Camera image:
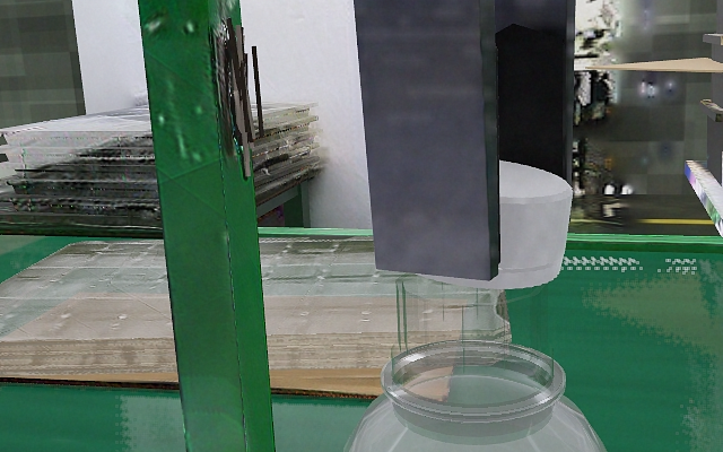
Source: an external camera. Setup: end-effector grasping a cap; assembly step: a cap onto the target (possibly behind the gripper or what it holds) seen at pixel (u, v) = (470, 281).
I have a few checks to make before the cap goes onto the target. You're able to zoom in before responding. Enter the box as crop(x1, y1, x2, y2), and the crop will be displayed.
crop(360, 140, 610, 390)
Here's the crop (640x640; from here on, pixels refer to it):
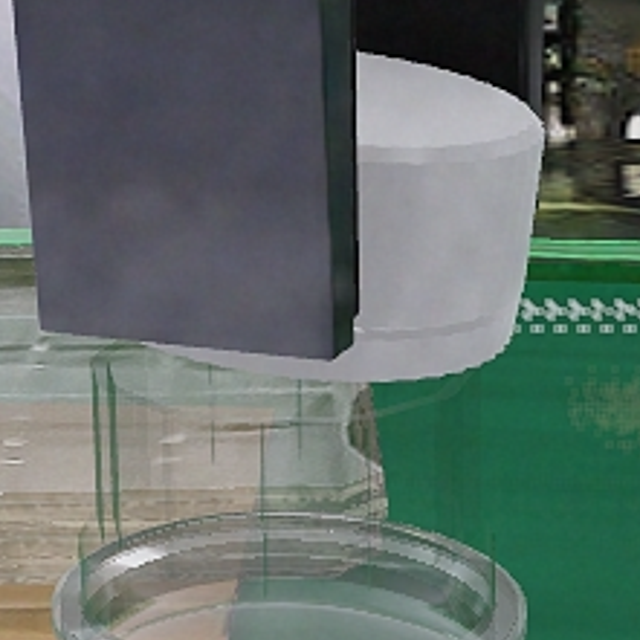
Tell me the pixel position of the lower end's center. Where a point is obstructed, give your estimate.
(284, 299)
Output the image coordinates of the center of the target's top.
(281, 361)
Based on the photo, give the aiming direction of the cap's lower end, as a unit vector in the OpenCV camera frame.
[-0.08, 0.95, 0.29]
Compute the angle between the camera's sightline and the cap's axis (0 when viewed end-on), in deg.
72°
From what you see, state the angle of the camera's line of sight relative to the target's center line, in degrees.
72°
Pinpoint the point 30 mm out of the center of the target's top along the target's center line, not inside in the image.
(276, 13)
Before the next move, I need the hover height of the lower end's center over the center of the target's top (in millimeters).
5.4 mm
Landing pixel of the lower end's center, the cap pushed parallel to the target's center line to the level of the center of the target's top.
(285, 359)
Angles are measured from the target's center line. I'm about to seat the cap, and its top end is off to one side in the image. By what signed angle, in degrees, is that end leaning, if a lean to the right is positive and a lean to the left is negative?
8°
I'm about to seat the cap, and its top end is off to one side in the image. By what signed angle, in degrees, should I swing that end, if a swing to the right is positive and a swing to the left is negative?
-8°
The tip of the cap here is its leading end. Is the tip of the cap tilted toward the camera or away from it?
away
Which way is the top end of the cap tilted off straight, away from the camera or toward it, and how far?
Toward the camera, 3 degrees
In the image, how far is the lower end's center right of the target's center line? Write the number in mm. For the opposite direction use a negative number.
+0.3
